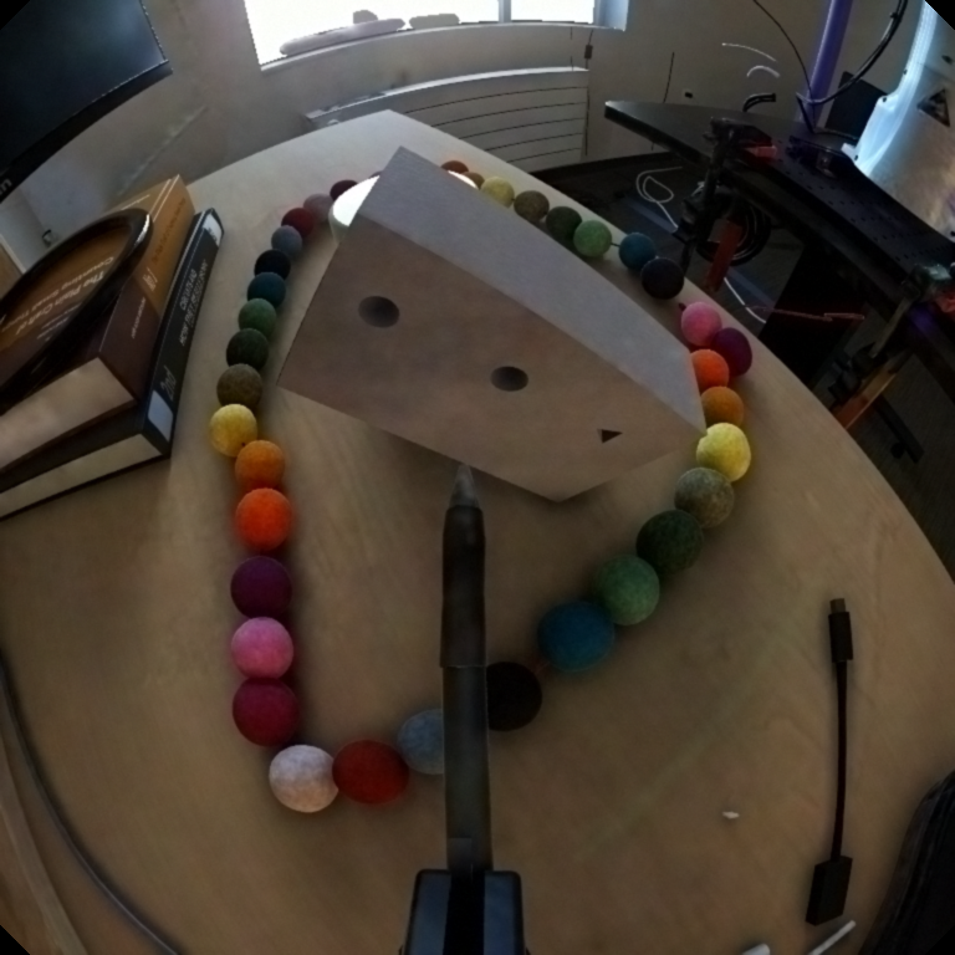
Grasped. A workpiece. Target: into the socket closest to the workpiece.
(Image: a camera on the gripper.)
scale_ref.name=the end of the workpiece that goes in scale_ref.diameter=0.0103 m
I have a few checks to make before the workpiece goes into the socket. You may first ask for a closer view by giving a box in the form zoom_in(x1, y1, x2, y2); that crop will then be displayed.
zoom_in(300, 300, 670, 670)
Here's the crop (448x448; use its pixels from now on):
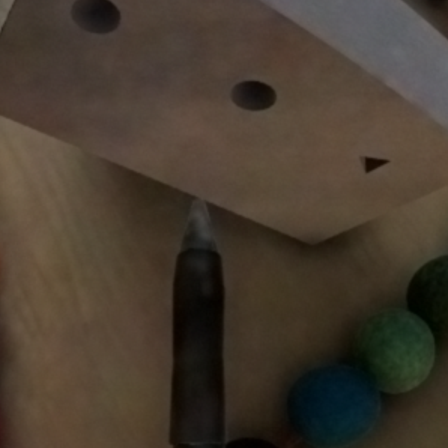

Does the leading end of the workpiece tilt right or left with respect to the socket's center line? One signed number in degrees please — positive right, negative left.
-6.9

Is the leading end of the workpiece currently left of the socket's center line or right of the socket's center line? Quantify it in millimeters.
9.6 mm left

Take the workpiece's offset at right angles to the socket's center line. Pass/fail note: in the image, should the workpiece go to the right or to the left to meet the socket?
To the right

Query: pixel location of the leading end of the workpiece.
[198, 201]

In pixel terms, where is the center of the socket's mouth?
[253, 96]

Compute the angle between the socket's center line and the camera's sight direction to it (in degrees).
49.8

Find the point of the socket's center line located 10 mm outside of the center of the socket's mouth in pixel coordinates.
[250, 129]

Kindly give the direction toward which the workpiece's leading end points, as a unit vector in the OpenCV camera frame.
[-0.02, -0.88, 0.47]

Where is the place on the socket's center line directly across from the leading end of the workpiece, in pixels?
[244, 205]
